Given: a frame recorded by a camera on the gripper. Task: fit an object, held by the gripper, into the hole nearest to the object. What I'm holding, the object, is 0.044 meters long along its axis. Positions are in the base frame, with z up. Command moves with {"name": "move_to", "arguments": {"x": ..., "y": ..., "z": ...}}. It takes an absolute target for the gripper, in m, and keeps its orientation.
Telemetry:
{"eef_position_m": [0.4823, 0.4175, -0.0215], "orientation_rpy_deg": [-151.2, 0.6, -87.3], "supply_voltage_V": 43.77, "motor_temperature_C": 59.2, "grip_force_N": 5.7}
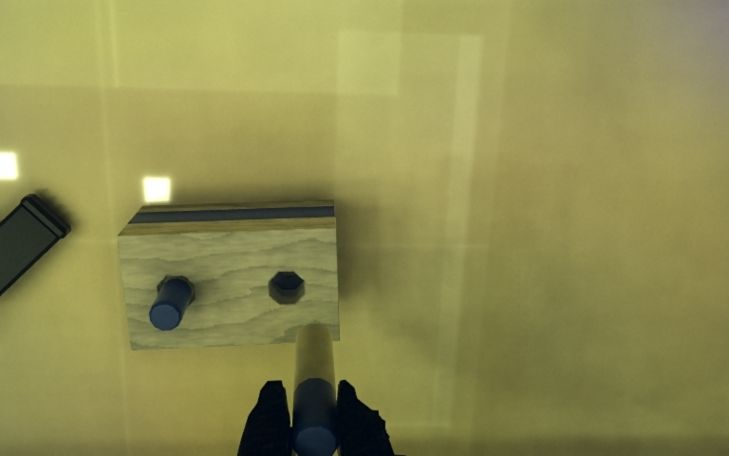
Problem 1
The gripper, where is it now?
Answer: [0.4823, 0.4175, -0.0215]

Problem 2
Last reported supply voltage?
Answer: 43.77 V

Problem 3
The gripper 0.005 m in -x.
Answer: {"name": "move_to", "arguments": {"x": 0.4773, "y": 0.4175, "z": -0.0215}}
